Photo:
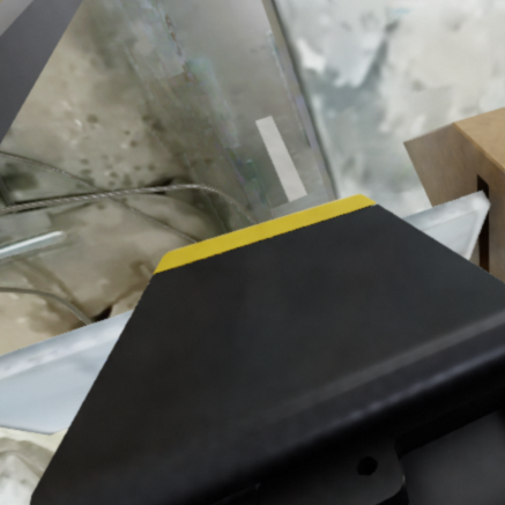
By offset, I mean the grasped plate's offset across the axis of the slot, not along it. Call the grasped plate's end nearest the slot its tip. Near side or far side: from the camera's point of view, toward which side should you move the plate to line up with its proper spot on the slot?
Near side
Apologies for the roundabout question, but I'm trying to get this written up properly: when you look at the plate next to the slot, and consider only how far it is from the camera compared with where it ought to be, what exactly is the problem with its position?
It's too far from the camera
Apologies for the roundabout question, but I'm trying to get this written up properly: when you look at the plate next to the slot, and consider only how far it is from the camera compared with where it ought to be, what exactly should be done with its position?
Move it closer to the camera
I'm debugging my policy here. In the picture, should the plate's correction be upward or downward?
Downward
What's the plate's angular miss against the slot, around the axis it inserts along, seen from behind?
22.0 degrees clockwise
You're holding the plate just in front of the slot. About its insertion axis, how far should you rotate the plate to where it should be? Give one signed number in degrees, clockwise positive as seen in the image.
-22.0°
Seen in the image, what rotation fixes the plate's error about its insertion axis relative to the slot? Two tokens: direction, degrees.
anticlockwise 22.0
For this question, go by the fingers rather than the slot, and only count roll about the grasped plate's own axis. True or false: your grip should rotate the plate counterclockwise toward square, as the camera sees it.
True
